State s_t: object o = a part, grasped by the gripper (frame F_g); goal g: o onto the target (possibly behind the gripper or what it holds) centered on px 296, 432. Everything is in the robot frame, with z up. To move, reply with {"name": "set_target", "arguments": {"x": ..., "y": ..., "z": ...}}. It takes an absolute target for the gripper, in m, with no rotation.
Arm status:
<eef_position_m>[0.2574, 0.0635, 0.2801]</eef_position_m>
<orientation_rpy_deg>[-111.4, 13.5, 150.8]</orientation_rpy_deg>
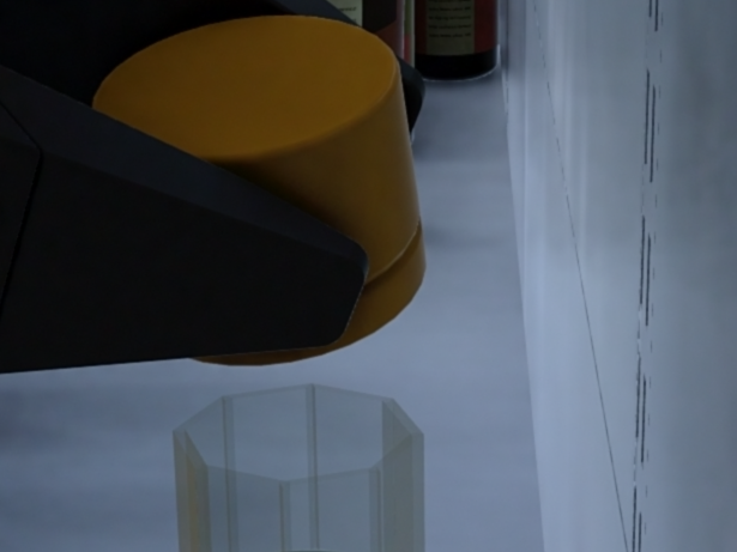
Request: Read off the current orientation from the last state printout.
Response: [-111.4, 13.5, 150.8]
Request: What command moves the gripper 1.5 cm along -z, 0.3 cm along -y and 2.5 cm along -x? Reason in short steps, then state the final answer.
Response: Now at [0.2574, 0.0635, 0.2801]
Move by [-0.0250, -0.0030, -0.0150]
x: 0.2574 - 0.0250 = 0.2324
y: 0.0635 - 0.0030 = 0.0605
z: 0.2801 - 0.0150 = 0.2651
=> {"name": "set_target", "arguments": {"x": 0.2324, "y": 0.0605, "z": 0.2651}}
